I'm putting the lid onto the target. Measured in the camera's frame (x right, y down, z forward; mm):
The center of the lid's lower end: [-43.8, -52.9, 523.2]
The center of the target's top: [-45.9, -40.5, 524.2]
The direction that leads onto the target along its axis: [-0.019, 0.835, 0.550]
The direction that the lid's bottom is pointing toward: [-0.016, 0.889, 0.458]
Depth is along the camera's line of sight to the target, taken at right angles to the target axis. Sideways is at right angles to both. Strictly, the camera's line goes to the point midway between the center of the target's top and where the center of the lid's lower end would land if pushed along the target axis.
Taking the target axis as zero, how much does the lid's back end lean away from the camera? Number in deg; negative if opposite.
6

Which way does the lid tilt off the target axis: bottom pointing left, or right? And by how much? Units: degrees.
0°

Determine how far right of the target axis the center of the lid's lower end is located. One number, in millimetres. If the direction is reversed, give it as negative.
2

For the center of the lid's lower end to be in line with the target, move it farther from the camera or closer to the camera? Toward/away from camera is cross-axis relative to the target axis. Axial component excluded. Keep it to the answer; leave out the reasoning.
closer
